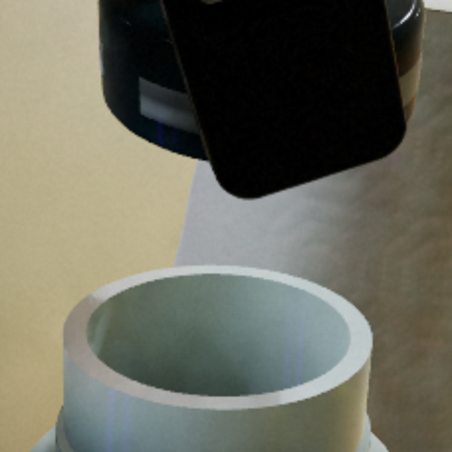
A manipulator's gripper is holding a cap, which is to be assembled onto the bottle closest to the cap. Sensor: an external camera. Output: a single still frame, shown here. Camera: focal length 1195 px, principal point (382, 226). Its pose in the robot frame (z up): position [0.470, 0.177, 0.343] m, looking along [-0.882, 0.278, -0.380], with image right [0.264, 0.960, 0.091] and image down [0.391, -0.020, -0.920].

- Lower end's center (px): (261, 89)
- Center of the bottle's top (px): (220, 328)
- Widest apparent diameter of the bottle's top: 311 px
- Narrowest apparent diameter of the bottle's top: 145 px
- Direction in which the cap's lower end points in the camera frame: [-0.09, 0.83, 0.55]
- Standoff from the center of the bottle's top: 2.44 cm
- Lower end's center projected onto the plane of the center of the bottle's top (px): (251, 266)

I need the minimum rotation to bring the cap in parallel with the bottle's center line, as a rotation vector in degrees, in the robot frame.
[-3, -10, 0]

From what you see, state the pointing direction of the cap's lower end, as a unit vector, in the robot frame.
[-0.18, 0.05, -0.98]

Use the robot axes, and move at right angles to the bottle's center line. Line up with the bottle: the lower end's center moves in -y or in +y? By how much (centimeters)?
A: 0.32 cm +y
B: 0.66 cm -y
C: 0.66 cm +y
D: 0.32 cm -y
B

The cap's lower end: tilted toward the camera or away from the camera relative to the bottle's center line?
Away

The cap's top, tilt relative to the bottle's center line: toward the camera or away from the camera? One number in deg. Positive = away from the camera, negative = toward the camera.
-11

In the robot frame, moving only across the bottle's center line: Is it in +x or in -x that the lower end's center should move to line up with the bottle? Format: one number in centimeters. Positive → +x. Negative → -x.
1.71

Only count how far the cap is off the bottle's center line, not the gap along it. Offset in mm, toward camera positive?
-18.0 mm
